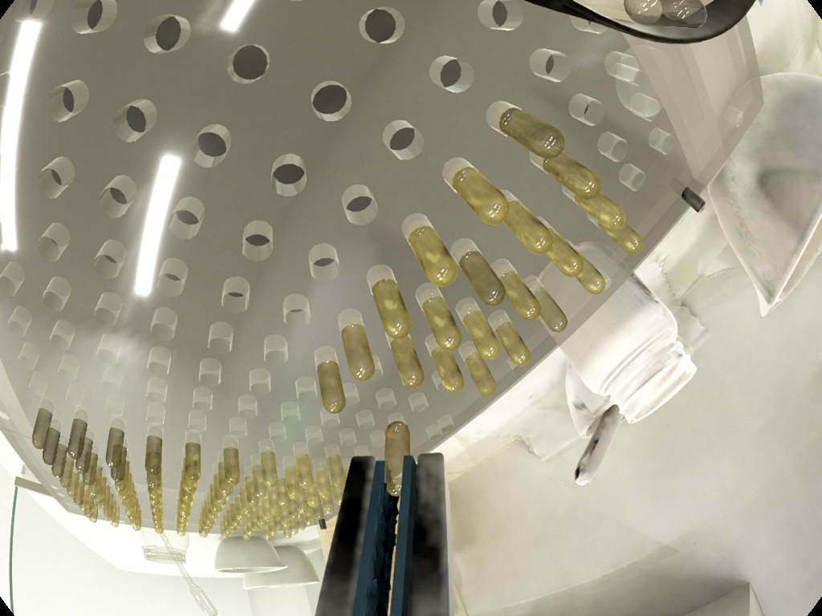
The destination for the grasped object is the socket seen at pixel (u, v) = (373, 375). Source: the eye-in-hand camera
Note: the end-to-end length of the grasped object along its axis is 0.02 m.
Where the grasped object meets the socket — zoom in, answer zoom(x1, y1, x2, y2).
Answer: zoom(270, 240, 520, 490)
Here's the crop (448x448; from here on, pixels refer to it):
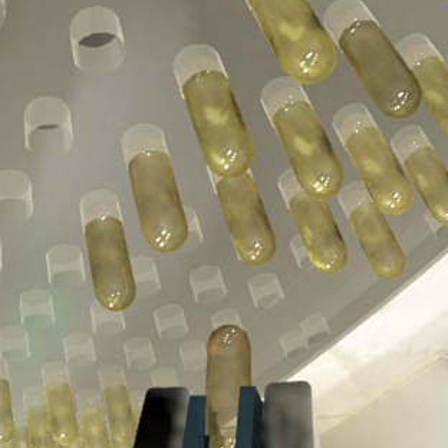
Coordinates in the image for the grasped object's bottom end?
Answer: (228, 326)
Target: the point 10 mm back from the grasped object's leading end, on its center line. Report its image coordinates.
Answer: (228, 391)
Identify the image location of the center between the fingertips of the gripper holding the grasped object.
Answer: (238, 427)
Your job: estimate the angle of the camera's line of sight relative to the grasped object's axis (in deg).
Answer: 64
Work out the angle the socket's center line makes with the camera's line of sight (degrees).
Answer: 57
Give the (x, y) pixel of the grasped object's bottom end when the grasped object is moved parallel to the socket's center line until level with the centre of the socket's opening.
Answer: (193, 211)
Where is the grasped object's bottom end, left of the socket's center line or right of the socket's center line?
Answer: Right
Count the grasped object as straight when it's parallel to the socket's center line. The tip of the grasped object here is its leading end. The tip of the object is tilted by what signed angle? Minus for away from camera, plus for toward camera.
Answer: -3°
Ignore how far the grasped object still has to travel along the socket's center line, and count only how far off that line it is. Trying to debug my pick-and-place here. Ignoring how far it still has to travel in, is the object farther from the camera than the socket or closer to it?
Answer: Closer
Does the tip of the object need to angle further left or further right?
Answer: Further left
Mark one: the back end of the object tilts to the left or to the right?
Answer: left
